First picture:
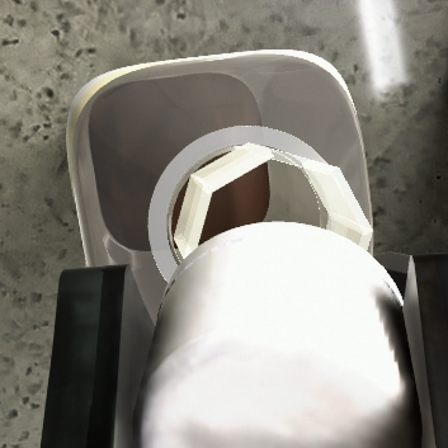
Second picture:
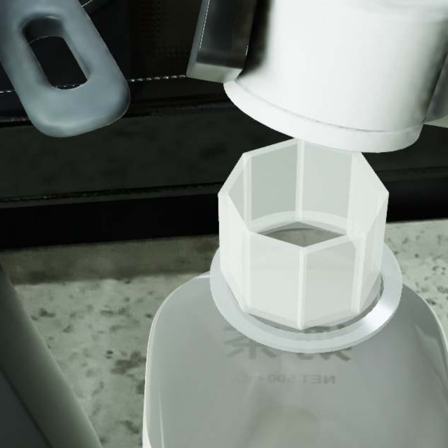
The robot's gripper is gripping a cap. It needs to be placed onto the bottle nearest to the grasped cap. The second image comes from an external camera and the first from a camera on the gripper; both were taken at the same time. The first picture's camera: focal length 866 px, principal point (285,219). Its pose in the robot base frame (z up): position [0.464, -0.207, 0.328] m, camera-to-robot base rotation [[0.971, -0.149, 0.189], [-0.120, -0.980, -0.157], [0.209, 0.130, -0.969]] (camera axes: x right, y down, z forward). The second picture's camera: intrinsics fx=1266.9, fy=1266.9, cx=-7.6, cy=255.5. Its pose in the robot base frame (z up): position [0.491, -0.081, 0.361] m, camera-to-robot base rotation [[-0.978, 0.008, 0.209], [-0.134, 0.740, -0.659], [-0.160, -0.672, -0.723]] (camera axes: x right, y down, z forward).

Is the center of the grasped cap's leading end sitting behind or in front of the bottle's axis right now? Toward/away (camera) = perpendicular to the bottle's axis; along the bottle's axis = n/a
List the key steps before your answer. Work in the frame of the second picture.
The second picture: leading end at (319,108), bottle at (301,192)
The first picture: leading end at (283,329), bottle at (281,244)
Let g be the gap along the axis, d the offset away from the second picture's camera, and s the offset to the right in the second picture
s ≈ 2.4 mm
In the second picture it looks 13.3 mm out along the axis: 0.71 g + 0.71 d - 0.01 s = 13.3
In the first picture it looks 8.3 mm across the axis (down is positive): 0.73 d + 0.68 s = 8.3
Solving: g = 9.6 mm, d = 9.1 mm
Final answer: behind

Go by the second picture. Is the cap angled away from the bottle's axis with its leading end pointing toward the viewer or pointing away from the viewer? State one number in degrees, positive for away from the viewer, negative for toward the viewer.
-18
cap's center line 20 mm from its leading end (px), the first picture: (278,434)
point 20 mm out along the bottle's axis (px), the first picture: (317,272)
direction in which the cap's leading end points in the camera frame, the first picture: [0.02, -0.44, 0.90]
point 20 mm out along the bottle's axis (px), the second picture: (303,96)
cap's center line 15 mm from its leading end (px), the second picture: (347,20)
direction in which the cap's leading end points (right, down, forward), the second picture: [-0.14, 0.84, 0.53]
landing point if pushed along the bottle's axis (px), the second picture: (318,153)
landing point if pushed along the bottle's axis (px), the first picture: (268,311)
